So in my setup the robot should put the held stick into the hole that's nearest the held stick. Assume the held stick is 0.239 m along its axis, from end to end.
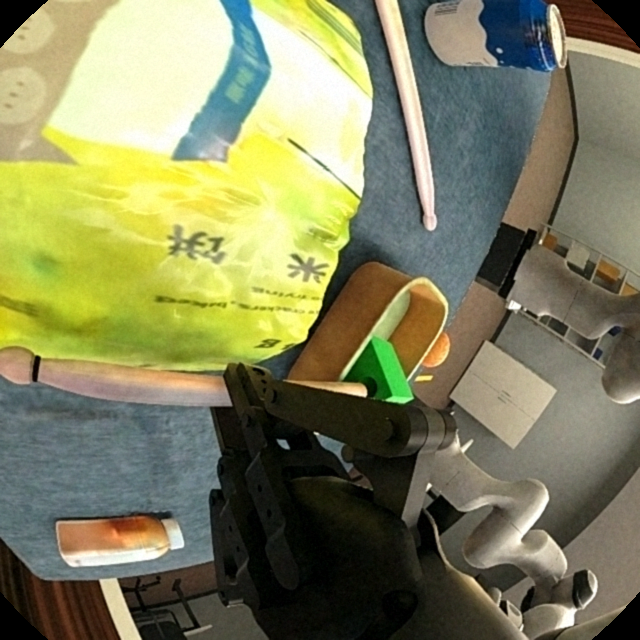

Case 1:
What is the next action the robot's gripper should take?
Swing the held stick's tail end 5° up in the image, pivoting on its leading end. Shift the held stick 3.7 mm up in the image. Then slide it straight in.
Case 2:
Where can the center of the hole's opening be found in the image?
(366, 388)
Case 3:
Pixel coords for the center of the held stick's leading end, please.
(361, 392)
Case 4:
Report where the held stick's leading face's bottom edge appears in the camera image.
(360, 399)
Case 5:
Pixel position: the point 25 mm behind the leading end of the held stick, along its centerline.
(343, 392)
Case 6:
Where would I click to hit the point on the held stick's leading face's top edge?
(361, 384)
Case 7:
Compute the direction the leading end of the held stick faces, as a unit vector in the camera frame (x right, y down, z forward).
[0.64, 0.19, 0.74]
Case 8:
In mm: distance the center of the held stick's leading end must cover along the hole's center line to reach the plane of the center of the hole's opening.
5.9 mm
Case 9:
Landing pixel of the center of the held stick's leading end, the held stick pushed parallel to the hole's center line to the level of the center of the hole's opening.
(364, 392)
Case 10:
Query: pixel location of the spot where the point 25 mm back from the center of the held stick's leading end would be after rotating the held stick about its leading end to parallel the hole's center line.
(344, 390)
